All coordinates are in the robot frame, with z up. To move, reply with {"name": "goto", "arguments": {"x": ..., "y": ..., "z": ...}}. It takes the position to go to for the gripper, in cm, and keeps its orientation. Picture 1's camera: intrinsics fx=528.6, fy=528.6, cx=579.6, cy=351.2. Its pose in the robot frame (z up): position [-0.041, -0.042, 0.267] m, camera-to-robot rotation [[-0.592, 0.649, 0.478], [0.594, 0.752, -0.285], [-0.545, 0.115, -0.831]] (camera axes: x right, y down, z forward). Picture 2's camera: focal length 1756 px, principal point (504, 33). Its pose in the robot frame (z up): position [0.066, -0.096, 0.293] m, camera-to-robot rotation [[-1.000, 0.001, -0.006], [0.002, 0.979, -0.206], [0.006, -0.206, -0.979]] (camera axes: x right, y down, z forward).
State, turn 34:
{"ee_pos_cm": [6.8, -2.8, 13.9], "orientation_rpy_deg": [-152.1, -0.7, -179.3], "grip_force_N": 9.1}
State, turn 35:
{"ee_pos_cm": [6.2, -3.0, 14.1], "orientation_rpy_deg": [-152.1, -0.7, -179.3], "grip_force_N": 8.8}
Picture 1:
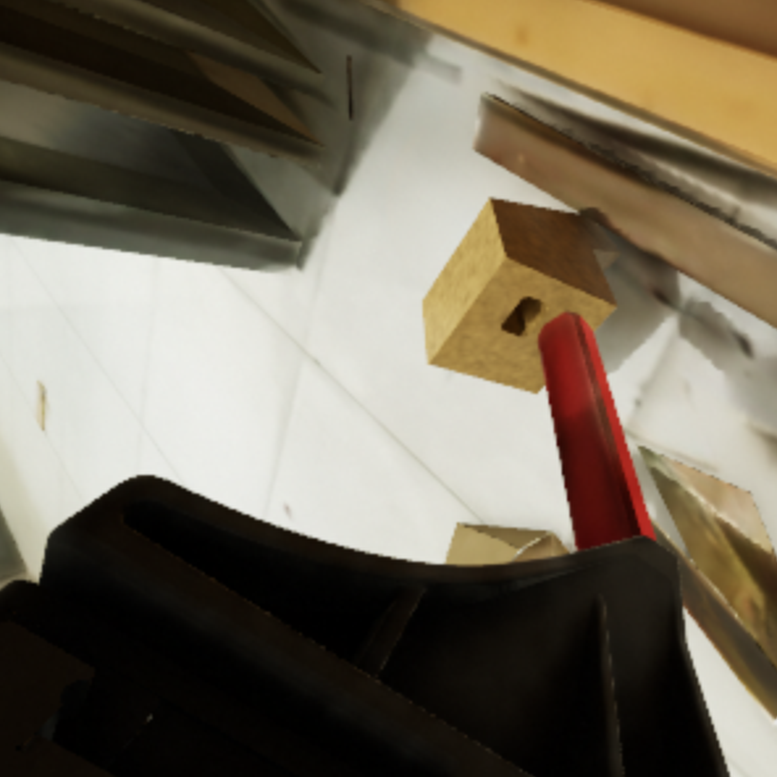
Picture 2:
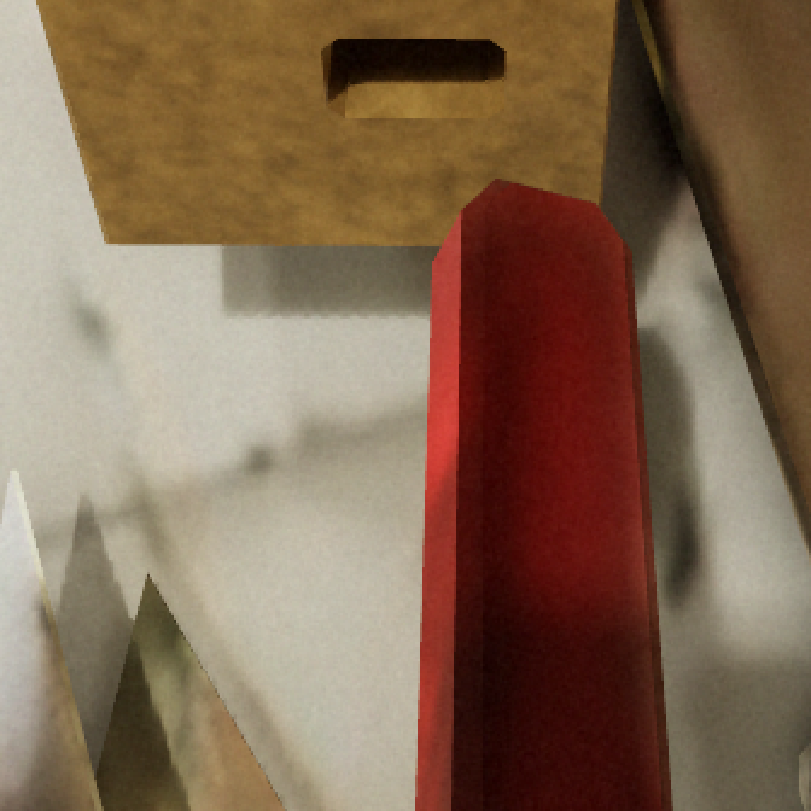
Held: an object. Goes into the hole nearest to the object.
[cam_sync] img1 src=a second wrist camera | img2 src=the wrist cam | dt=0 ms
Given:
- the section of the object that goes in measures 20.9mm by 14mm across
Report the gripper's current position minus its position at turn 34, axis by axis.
[-0.6, -0.2, 0.2]
